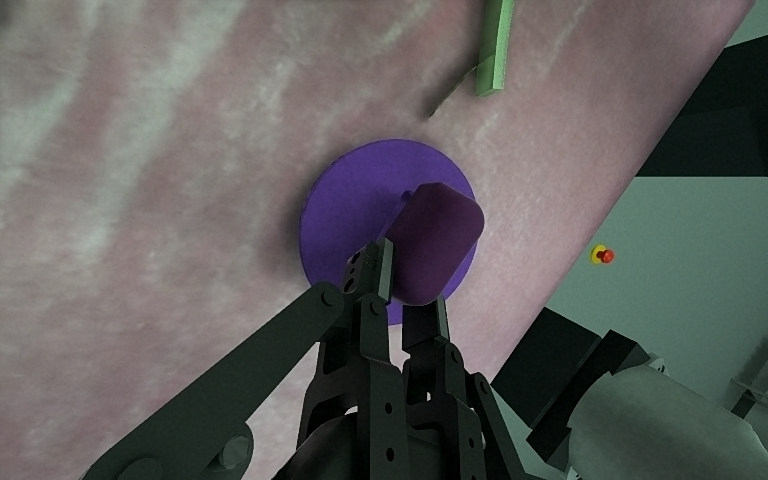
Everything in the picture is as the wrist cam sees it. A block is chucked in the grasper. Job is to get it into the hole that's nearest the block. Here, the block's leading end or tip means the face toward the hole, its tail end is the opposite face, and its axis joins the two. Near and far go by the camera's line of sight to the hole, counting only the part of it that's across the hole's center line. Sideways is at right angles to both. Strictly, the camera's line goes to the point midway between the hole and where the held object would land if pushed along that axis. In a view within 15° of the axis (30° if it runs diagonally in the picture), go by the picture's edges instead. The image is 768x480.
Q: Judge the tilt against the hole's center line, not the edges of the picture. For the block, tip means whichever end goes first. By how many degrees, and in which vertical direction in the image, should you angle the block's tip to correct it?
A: 5° up
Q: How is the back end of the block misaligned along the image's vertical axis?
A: Tilted up
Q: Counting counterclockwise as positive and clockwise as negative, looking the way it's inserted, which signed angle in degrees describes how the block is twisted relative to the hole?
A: -8°
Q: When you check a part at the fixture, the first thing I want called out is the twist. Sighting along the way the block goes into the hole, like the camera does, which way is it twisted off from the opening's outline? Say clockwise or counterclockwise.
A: clockwise
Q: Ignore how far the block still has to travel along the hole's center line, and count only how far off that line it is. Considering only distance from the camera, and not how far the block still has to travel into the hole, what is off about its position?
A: It is too close to the camera
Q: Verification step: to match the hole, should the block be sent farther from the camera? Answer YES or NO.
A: YES
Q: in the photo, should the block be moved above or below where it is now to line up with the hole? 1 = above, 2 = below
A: 2
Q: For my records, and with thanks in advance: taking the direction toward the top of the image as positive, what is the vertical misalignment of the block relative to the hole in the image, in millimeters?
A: +3.5 mm
